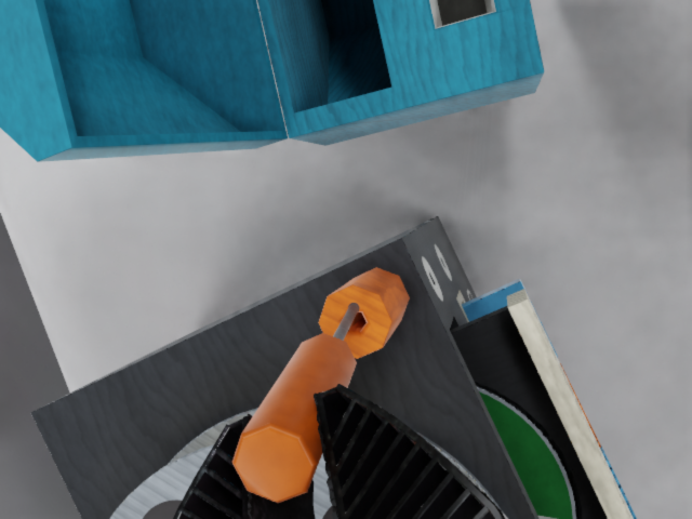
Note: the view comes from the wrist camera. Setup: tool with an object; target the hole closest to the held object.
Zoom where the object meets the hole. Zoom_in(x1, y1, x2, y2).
zoom_in(300, 270, 410, 380)
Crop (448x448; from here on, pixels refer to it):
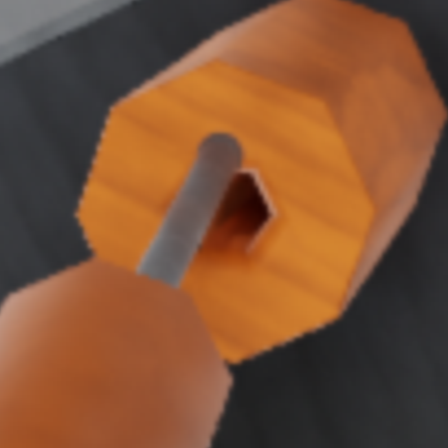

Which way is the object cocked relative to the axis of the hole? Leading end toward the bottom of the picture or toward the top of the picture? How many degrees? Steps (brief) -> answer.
Leading end at (223, 149)
50 mm back along its center line: (102, 387)
If it were straight, that would be at (50, 304)
The difference has a component of 81.3 px toward the bottom of the picture
At about 16.85 px/mm, that's 81.3 / 16.85 = 4.8 mm
Its back end leans asin(4.8 / 50) = 6° that way, so its leading end points toward the top of the picture
=> up, 6°

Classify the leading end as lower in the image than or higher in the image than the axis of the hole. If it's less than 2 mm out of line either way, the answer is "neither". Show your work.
Leading end at (223, 149), hole at (223, 212)
Gap along the axis ≈ 2.7 mm
Pushed straight in, it lands at (230, 142)
Its miss has a component of 70.0 px toward the top of the picture
Scale that way ≈ 12.87 px/mm
Offset = 70.0 / 12.87 = 5.4 mm
=> higher

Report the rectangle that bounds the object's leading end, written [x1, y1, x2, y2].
[200, 126, 246, 171]

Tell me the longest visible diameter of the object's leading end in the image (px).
47 px

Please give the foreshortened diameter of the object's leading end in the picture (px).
44 px

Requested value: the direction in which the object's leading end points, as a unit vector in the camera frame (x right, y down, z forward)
[0.15, -0.21, 0.97]

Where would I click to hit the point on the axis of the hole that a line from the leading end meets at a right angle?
(216, 219)
